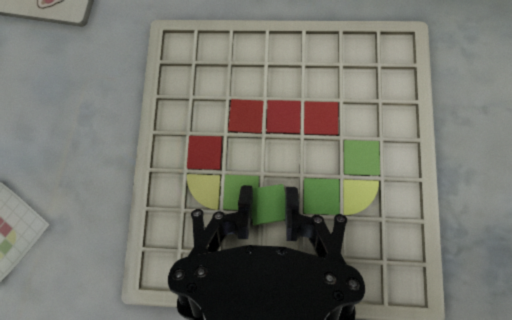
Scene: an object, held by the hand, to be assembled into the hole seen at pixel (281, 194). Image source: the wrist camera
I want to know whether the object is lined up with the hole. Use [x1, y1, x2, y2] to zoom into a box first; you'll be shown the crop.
[220, 160, 320, 260]
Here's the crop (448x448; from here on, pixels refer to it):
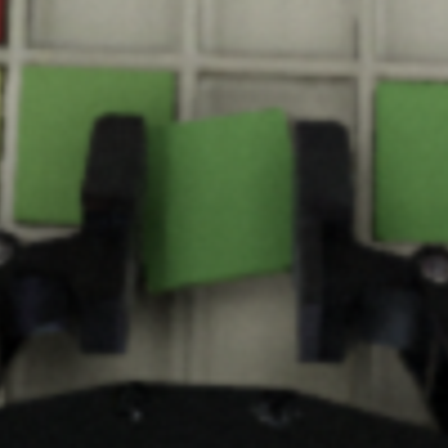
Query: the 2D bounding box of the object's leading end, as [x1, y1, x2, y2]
[127, 114, 313, 294]
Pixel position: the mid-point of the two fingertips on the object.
(219, 170)
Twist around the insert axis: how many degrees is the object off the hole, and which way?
11.4°, counterclockwise
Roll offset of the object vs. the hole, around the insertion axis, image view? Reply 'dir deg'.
ccw 11.4
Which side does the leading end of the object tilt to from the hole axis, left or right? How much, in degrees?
Can't tell exactly from this view: somewhere between 14.0 deg left and 31.0 deg right. I'd look again from closer, or from another side.
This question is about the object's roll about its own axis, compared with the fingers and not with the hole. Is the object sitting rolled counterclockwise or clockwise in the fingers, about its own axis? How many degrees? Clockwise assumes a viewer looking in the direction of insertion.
10.9 deg counterclockwise
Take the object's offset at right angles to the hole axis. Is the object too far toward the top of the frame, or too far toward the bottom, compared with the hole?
Too far toward the bottom
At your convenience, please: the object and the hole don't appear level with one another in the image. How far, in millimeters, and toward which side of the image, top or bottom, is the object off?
Toward the bottom, 7.3 mm
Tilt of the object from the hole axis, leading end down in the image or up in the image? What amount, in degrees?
Hard to tell from this view: somewhere between 3.0 deg down and 48.0 deg down. A closer look or another angle would help.
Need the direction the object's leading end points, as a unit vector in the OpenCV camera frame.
[0.05, 0.44, 0.90]
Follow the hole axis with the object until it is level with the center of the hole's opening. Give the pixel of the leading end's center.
(218, 200)
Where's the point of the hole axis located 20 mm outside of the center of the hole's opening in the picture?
(281, 154)
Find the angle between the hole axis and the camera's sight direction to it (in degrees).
2.6
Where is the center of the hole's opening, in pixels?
(275, 155)
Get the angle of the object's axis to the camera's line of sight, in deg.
16.4
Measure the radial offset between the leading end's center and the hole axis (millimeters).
11.9
